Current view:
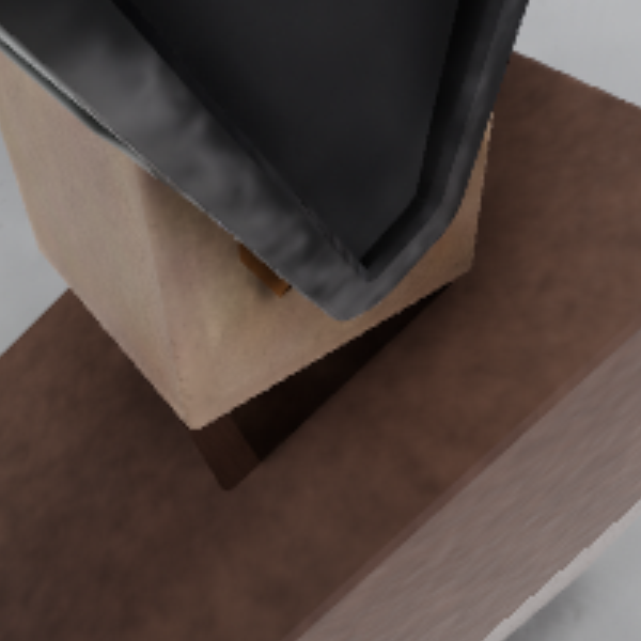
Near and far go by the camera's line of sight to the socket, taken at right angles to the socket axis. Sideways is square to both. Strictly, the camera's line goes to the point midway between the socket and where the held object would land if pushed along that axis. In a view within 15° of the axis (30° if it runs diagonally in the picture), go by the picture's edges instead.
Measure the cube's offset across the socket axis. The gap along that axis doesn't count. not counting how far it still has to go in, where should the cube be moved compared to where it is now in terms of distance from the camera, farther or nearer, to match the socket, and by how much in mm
farther, 4 mm

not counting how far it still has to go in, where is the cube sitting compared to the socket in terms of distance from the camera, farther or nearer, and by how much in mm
nearer, 4 mm

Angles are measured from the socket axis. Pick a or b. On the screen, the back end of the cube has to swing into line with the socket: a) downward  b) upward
a

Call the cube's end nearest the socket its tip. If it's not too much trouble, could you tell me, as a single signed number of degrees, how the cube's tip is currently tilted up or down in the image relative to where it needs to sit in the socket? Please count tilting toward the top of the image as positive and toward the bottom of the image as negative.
-31°

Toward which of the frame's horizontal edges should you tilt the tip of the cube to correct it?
Toward the top edge

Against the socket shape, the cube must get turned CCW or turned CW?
CW

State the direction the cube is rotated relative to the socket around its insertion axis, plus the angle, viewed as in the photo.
counterclockwise, 7°

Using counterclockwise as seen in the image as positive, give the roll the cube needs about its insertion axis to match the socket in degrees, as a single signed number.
-7
